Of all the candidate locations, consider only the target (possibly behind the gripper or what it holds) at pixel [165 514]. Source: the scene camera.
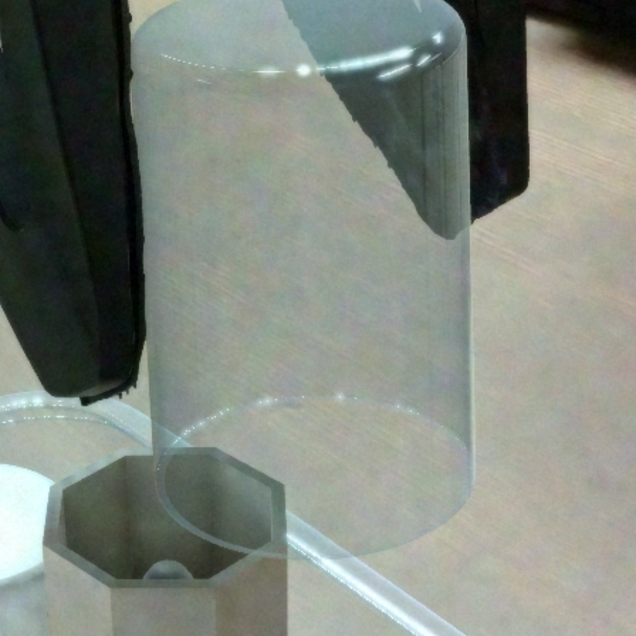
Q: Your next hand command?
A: Tilt the held object's back end 2° right and 3° toward the camera, pivoting on its lower end. Move the held object 15 mm left. Then guide it straight on.
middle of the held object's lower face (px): [313, 472]
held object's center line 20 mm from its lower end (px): [306, 291]
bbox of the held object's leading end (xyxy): [154, 395, 475, 560]
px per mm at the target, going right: 9.9
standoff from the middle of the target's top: 5 mm
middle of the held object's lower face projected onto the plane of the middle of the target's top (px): [313, 510]
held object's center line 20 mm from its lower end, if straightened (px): [315, 296]
